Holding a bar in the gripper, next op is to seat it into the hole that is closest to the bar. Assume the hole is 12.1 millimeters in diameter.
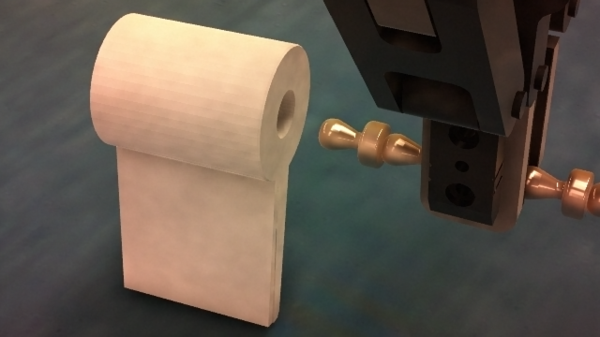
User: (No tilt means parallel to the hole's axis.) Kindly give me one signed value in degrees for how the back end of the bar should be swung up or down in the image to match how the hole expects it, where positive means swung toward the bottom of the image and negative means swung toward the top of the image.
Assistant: -2°
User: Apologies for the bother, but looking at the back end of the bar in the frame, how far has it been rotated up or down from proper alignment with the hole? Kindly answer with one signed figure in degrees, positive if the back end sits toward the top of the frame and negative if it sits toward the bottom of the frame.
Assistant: -2°
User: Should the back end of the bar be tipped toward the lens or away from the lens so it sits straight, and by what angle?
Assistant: Away from the lens, 3°
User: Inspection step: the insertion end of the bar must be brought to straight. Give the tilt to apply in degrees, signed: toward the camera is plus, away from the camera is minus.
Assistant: 3°
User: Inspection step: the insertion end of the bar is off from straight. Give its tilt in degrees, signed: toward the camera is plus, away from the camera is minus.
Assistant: -3°
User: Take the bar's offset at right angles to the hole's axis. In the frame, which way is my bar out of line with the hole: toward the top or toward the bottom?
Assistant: bottom
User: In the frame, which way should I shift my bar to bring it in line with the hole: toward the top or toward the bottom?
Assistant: top
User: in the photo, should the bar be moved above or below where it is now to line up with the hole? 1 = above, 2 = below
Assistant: 1
